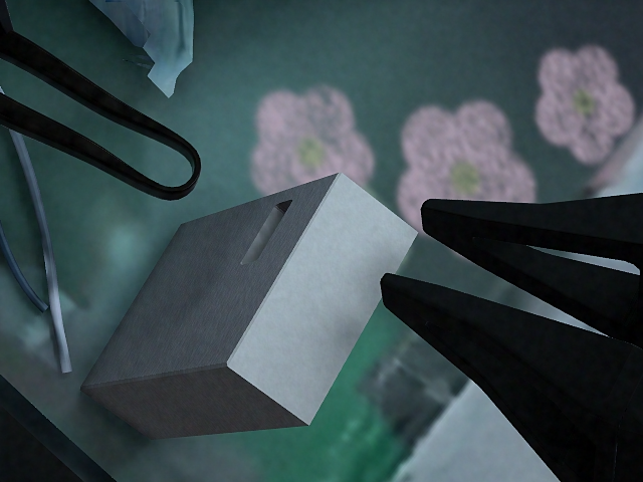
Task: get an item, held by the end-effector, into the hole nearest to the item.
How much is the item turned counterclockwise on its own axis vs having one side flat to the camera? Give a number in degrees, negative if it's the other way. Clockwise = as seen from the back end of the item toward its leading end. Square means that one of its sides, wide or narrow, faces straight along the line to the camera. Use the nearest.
18
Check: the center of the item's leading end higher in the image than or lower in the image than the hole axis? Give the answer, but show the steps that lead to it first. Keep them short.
Leading end at [196, 183], hole at [266, 232]
Gap along the axis ≈ 24.3 mm
Pushed straight in, it lands at [264, 234]
Its miss has a component of 3.0 px toward the bottom of the picture
Scale that way ≈ 3.62 px/mm
Offset = 3.0 / 3.62 = 0.8 mm
So: lower
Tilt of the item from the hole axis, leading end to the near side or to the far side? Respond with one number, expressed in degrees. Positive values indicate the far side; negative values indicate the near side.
-18
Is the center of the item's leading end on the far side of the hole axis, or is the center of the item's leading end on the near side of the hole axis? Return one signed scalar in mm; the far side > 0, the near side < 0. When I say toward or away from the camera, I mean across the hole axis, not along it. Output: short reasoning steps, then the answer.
Leading end at [196, 183], hole at [266, 232]
Gap along the axis ≈ 24.3 mm
Pushed straight in, it lands at [264, 234]
Its miss has a component of 0.1 px to the far side
Scale that way ≈ 1.04 px/mm
Offset = 0.1 / 1.04 = 0.1 mm
So: 0.1
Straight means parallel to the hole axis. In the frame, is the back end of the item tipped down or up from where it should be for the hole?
down
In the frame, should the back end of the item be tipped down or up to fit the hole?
up
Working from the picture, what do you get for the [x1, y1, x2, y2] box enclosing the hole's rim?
[238, 198, 294, 265]
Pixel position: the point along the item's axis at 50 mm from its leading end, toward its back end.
[35, 94]
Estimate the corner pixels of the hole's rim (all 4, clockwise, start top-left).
[275, 204], [294, 198], [256, 260], [238, 265]
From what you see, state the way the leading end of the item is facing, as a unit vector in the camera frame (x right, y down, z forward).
[0.88, 0.48, 0.01]
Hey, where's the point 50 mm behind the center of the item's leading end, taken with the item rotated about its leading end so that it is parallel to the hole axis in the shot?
[50, 72]
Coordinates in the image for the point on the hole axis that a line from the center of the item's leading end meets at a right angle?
[198, 180]
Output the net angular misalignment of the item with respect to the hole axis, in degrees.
19 degrees
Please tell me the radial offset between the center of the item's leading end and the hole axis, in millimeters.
0.8 mm
